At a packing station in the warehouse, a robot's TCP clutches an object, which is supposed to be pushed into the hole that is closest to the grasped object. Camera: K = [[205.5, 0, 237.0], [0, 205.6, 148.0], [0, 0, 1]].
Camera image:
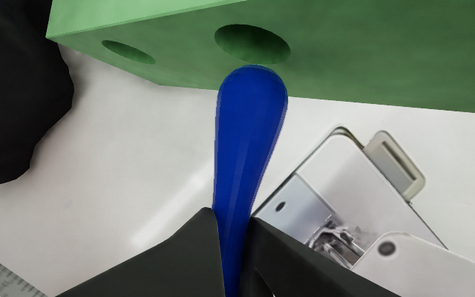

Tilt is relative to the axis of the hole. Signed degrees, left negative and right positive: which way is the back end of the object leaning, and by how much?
+2°
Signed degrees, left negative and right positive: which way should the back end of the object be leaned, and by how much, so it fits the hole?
-2°
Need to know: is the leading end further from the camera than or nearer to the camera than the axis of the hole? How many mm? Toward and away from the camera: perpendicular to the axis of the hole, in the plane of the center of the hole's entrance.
0.1 mm nearer
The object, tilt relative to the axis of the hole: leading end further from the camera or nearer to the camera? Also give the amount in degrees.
5 deg further
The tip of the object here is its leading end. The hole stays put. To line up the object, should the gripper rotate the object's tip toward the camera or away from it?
Rotate the tip 5° toward the camera.
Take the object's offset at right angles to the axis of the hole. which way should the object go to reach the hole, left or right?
left
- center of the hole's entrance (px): (252, 47)
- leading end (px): (258, 68)
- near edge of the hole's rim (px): (255, 26)
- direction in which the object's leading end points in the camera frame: [0.20, -0.98, 0.05]
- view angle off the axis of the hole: 66 deg
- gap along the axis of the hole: 5.6 mm
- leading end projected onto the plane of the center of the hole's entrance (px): (263, 50)
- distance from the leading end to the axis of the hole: 3.5 mm
